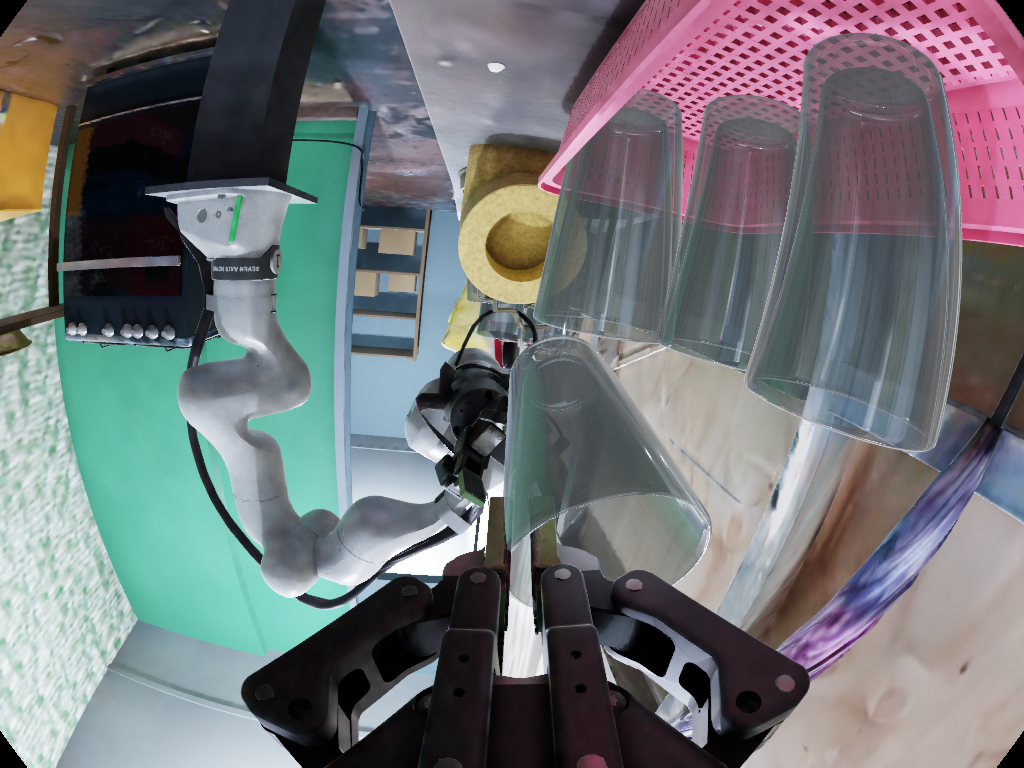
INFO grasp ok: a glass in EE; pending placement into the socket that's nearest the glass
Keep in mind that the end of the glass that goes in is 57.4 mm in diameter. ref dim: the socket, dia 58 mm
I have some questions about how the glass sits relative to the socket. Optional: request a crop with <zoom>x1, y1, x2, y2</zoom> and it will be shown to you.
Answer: <zoom>280, 170, 800, 690</zoom>
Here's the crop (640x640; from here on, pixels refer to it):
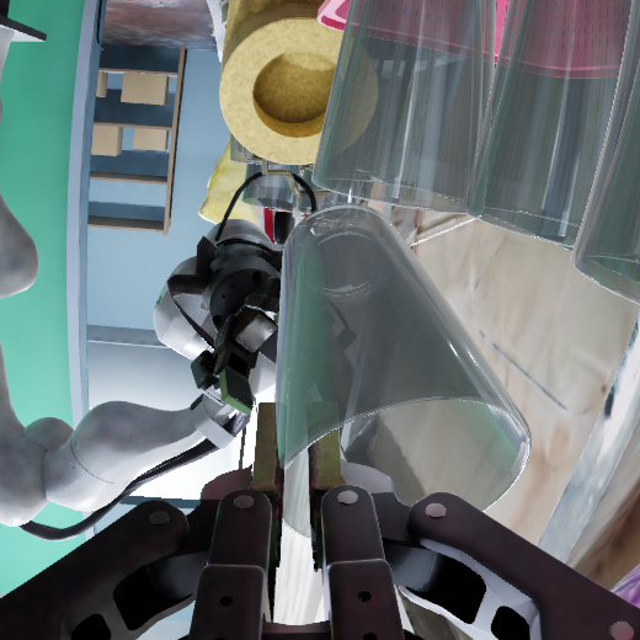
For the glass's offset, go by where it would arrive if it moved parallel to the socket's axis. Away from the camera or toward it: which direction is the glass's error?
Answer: Away from the camera.
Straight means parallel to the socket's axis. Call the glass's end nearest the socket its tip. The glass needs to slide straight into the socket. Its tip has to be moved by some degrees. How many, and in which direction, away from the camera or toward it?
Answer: 7 degrees, toward the camera.
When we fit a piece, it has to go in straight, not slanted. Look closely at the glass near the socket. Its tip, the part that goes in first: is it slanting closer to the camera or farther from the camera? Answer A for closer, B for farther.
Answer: B
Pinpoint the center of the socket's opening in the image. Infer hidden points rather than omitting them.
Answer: (300, 95)
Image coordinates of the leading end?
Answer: (342, 255)
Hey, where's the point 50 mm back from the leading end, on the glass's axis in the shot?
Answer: (362, 326)
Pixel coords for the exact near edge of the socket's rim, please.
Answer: (286, 52)
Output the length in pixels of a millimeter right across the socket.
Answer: 1.6
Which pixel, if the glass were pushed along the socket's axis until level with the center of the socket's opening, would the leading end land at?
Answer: (308, 138)
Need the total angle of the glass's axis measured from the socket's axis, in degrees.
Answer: 7°
